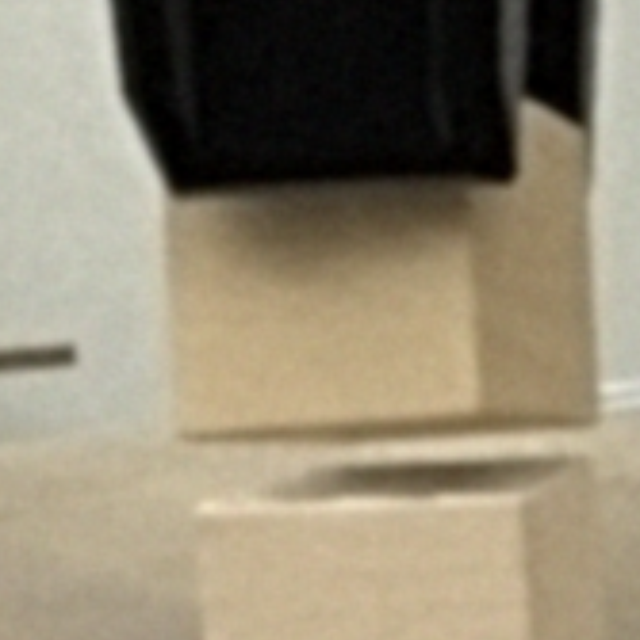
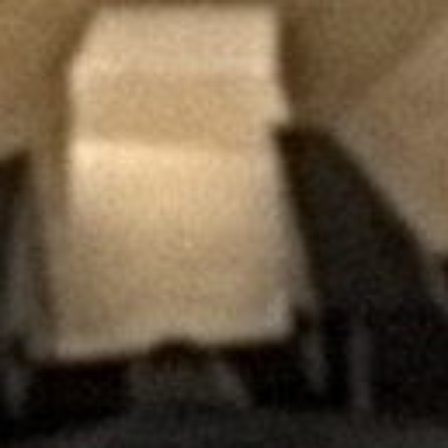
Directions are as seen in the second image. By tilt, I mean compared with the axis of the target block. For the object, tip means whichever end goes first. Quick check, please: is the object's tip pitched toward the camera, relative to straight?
No

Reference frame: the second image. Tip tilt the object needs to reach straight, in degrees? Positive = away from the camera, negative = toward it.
-3°

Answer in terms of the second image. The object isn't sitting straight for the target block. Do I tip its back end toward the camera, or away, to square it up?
Away

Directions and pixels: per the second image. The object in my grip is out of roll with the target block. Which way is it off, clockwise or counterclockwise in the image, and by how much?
Clockwise, by 8°.

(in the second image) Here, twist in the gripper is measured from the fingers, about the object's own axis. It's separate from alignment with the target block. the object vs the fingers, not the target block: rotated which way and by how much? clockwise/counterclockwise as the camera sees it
clockwise, 12°

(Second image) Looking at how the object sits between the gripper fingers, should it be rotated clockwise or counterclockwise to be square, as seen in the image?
Counterclockwise

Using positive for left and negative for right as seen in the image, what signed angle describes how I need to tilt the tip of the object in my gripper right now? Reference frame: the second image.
-7°

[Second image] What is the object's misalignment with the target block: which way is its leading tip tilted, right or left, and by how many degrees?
Left, 7 degrees
